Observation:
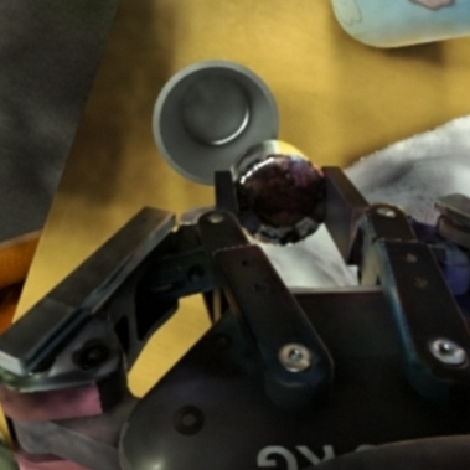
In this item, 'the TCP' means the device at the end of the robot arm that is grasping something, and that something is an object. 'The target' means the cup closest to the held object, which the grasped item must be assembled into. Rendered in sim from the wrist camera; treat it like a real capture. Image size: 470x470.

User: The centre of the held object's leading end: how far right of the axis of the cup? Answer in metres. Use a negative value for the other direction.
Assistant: +0.025

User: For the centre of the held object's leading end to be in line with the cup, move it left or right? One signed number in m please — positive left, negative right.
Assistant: +0.025

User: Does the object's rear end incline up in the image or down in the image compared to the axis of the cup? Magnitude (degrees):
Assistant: 0°

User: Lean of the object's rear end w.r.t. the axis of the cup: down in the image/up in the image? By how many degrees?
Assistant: 0°

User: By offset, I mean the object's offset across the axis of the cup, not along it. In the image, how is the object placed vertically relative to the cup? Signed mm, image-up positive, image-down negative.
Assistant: -25 mm

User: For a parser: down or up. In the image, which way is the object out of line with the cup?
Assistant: down

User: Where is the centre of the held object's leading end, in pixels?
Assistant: [270, 181]

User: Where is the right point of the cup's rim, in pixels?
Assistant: [272, 124]

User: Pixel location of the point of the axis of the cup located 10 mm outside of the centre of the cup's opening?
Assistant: [215, 127]

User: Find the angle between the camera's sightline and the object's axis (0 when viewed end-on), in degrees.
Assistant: 17°

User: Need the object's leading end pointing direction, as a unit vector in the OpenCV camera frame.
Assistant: [0.03, -0.21, 0.98]

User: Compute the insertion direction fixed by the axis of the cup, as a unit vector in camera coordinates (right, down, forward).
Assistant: [0.03, -0.20, 0.98]

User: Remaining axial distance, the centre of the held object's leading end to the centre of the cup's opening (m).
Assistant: Unclear when looking along the axis: roughly 0.002 to 0.022 m. A side view would settle it.

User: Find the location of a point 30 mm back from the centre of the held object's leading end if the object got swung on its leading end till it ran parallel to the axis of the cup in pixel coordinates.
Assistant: [280, 201]

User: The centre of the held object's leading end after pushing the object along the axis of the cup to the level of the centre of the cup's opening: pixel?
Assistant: [268, 177]
